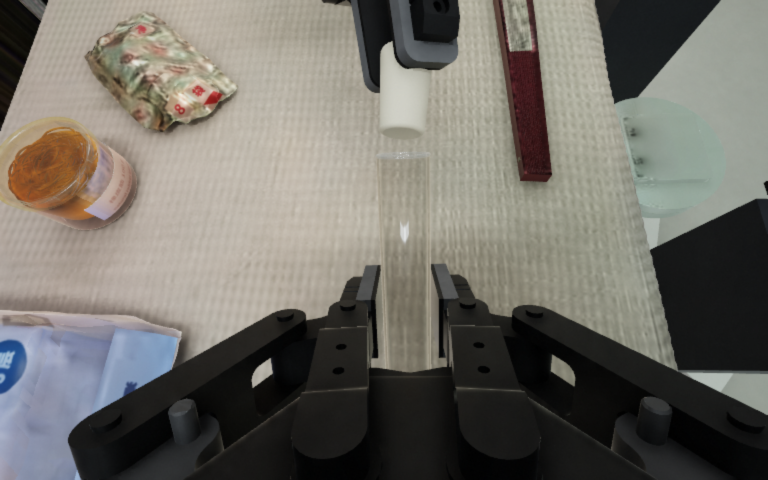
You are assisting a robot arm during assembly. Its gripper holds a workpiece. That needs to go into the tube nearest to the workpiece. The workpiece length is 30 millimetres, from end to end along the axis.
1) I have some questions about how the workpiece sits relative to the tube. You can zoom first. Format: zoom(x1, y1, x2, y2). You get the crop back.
zoom(340, 30, 480, 170)
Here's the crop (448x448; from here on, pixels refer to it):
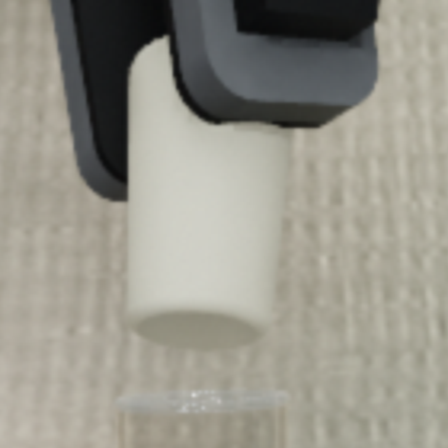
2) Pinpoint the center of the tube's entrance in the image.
(201, 395)
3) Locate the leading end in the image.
(197, 332)
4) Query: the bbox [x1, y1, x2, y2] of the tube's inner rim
[124, 389, 277, 401]
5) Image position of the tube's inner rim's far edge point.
(200, 390)
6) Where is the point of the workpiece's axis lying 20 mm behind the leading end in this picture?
(208, 158)
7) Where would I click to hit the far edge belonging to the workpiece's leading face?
(195, 353)
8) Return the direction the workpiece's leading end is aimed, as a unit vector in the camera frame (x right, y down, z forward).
[-0.07, 1.00, -0.03]
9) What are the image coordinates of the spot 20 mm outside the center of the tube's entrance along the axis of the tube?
(196, 210)
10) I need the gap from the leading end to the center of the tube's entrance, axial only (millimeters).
7 mm
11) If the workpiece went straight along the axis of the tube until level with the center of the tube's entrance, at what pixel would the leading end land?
(198, 395)
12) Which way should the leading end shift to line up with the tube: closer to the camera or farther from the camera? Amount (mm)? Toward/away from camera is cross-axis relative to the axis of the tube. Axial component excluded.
Can't tell exactly from this view: somewhere between 16 mm closer and 8 mm farther. I'd look again from closer, or from another side.
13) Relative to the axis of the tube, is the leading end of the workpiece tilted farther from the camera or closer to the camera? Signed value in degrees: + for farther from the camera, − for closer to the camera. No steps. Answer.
-19
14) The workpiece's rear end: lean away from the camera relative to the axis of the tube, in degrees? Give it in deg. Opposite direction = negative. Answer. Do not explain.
19
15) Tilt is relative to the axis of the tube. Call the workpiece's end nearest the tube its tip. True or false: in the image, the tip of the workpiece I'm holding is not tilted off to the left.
False
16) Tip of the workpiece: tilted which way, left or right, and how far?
5° to the left
